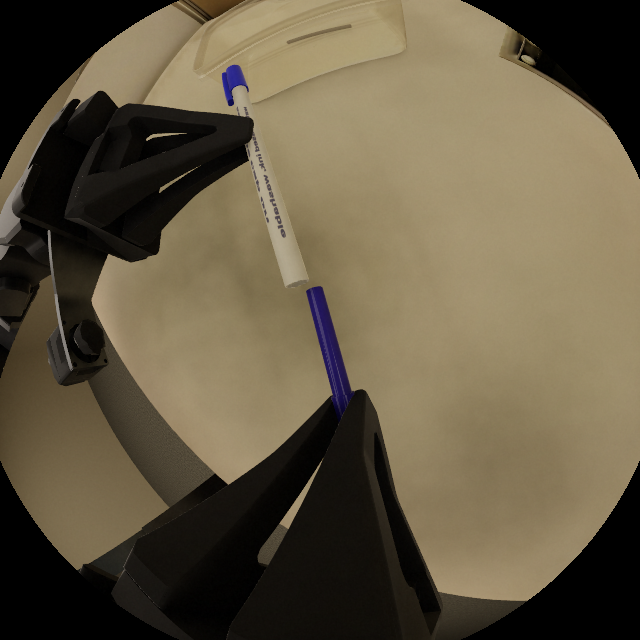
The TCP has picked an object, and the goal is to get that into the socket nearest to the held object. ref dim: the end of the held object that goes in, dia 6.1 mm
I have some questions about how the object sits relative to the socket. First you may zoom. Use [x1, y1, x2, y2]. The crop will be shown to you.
[250, 260, 370, 380]
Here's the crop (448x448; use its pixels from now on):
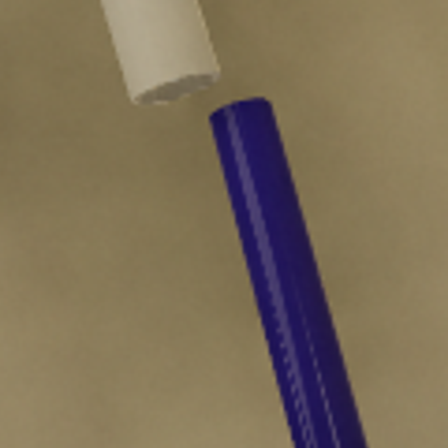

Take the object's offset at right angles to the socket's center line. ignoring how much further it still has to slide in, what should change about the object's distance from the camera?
make it closer

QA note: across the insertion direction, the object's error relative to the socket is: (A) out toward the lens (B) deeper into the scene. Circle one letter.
B

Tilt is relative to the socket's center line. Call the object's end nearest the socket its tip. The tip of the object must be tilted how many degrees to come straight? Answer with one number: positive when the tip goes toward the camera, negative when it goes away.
+8°

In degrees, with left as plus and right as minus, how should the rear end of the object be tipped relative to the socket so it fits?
-3°

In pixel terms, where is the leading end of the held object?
(240, 111)

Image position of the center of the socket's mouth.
(176, 89)

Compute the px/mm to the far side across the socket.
2.5

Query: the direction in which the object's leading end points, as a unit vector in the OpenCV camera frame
[-0.25, -0.95, 0.19]

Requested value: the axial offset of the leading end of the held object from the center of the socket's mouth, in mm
2.8

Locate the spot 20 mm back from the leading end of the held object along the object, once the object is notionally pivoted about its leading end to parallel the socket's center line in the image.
(307, 318)

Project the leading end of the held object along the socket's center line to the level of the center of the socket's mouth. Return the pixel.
(231, 83)
